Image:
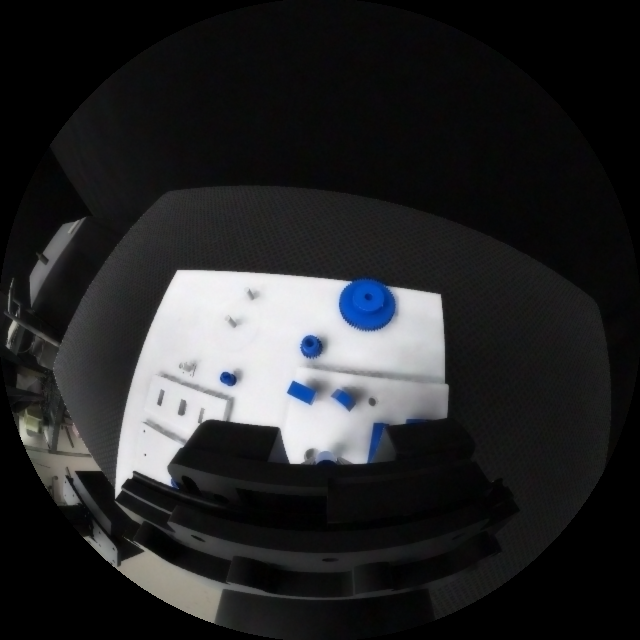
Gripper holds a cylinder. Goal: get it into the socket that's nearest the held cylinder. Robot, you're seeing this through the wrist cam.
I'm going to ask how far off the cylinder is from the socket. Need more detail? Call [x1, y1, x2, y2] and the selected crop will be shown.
[270, 400, 370, 500]
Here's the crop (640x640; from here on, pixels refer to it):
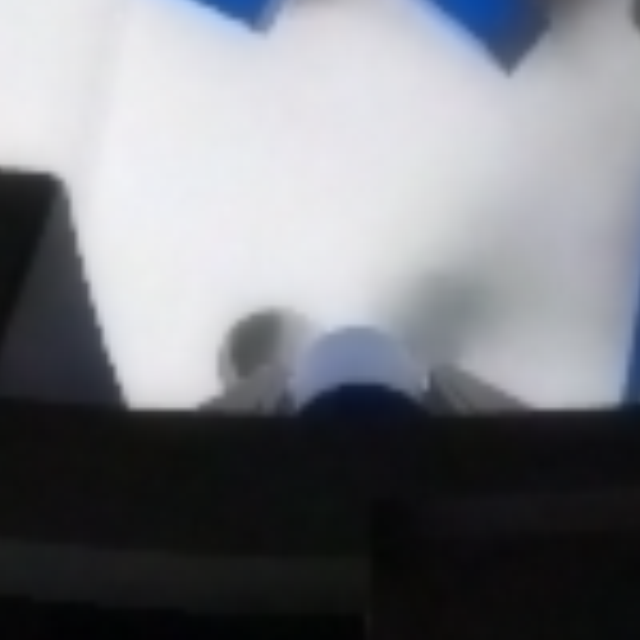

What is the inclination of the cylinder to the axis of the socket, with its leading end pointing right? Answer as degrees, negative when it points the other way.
-3

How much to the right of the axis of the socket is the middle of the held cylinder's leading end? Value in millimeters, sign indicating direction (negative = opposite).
+11.2

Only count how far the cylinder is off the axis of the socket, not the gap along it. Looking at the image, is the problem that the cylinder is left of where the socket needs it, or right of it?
It's right of it.

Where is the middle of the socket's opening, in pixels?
(279, 366)

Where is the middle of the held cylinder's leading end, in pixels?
(356, 383)

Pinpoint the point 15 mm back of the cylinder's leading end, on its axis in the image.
(357, 401)

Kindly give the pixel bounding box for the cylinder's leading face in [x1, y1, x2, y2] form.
[295, 326, 417, 439]

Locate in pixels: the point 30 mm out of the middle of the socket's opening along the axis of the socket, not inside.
(253, 405)

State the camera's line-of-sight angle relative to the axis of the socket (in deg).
11°

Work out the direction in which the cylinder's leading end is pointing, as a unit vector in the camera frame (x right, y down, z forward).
[0.01, 0.45, 0.89]

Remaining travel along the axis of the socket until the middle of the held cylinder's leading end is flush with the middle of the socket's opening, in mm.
Can't tell exactly from nearly end-on: probably 6 to 27 mm. A look from the side would settle it.

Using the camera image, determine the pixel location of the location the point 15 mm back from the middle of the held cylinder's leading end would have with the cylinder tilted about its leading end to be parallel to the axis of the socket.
(350, 404)

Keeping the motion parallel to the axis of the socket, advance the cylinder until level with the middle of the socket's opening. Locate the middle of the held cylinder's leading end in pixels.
(360, 368)
